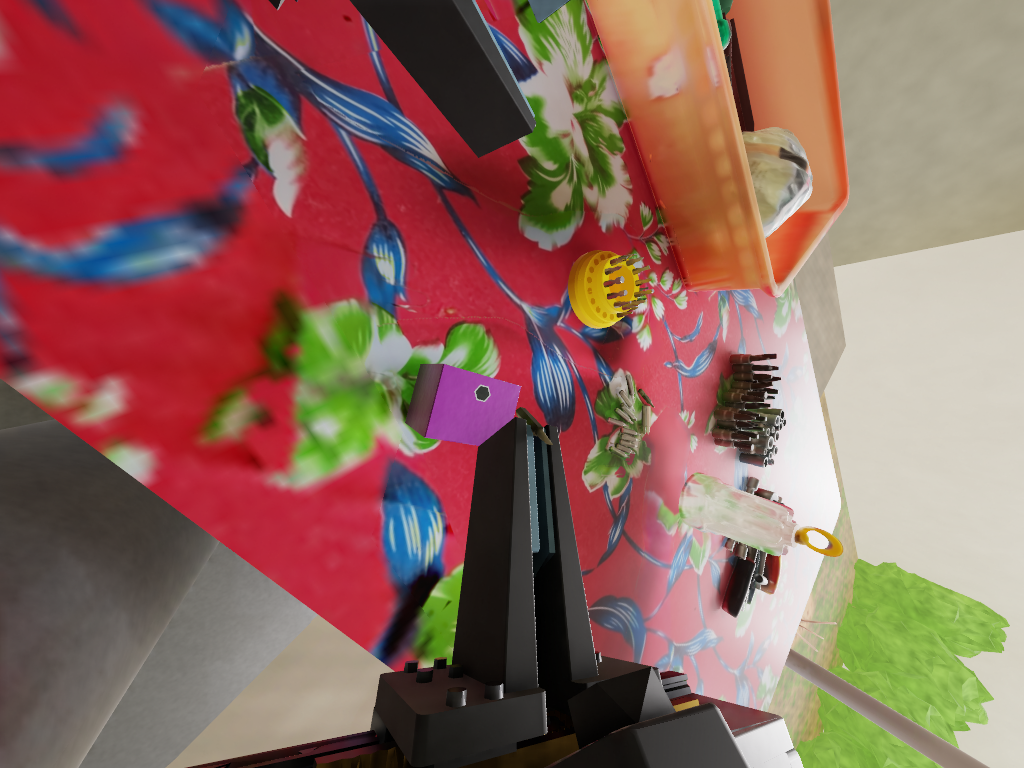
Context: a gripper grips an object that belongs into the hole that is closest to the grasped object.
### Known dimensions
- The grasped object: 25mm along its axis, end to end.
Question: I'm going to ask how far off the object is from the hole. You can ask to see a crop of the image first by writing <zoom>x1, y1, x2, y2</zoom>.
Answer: <zoom>470, 350, 600, 480</zoom>
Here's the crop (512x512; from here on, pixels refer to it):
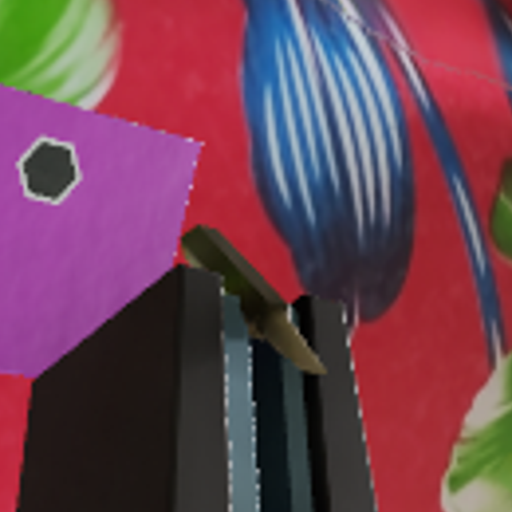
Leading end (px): x=199, y=241
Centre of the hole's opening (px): x=49, y=170
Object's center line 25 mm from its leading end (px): x=313, y=369
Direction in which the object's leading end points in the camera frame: [-0.33, -0.32, 0.89]
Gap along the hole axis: 31 mm
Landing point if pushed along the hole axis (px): x=59, y=207
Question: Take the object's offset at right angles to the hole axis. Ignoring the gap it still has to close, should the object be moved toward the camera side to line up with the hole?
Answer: Yes
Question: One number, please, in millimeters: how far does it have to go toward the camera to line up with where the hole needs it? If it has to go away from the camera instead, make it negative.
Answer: +2 mm
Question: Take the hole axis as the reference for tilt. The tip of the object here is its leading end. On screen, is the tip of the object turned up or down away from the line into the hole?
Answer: up
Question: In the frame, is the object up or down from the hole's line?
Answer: It's down from the line in the frame.
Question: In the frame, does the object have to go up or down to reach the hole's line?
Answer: It has to go up in the frame.
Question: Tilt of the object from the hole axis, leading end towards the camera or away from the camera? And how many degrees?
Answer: Away, 6°
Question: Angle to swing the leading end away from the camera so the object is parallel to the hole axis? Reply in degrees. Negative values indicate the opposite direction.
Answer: -6
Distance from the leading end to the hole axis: 5 mm
